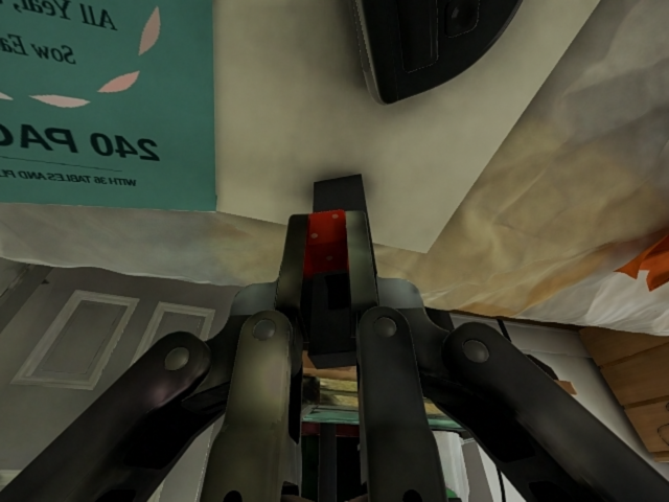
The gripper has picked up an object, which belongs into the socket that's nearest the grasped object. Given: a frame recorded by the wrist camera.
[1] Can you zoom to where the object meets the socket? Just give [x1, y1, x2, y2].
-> [260, 200, 410, 350]
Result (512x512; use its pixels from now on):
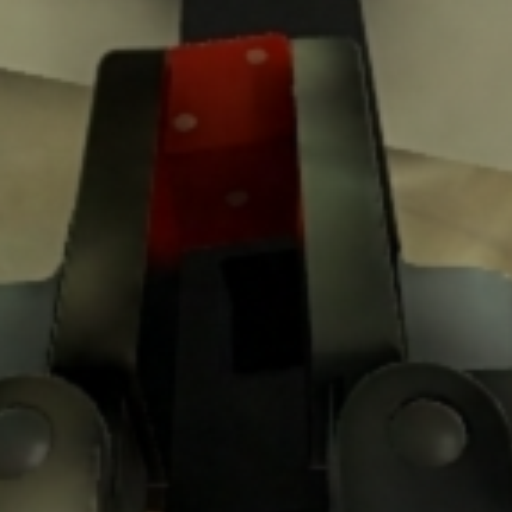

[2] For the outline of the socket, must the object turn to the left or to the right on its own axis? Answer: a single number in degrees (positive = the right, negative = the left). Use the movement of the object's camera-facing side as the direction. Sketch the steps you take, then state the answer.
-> Across its leading end, its midline runs from (160, 201) to (300, 182)
Matched to the socket, that would run from (160, 194) to (301, 188)
So it's rolled about 7° to the right
=> -7

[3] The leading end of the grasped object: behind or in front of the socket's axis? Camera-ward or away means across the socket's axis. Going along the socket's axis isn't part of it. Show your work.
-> Leading end at (230, 191), socket at (286, 306)
Gap along the axis ≈ 22.1 mm
Pushed straight in, it lands at (265, 299)
Its miss has a component of 12.3 px away from the viewer
Scale that way ≈ 6.35 px/mm
Offset = 12.3 / 6.35 = 1.9 mm
=> behind

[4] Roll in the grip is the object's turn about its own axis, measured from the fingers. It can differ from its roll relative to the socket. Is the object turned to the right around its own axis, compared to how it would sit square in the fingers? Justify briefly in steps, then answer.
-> Across its leading end, its midline runs from (160, 201) to (300, 182)
Square in the fingers, that would run from (160, 194) to (301, 189)
So it's rolled about 8° to the right
=> yes

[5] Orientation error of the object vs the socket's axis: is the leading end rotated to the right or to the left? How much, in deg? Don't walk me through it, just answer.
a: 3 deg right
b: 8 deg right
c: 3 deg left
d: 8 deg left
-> d

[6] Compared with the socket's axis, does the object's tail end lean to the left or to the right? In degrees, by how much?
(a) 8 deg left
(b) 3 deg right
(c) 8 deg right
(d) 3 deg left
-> c
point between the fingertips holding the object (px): (233, 113)
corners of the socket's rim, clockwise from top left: (216, 259), (350, 240), (364, 358), (217, 376)
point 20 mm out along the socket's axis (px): (257, 209)
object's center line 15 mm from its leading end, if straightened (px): (200, 98)
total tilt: 9 deg
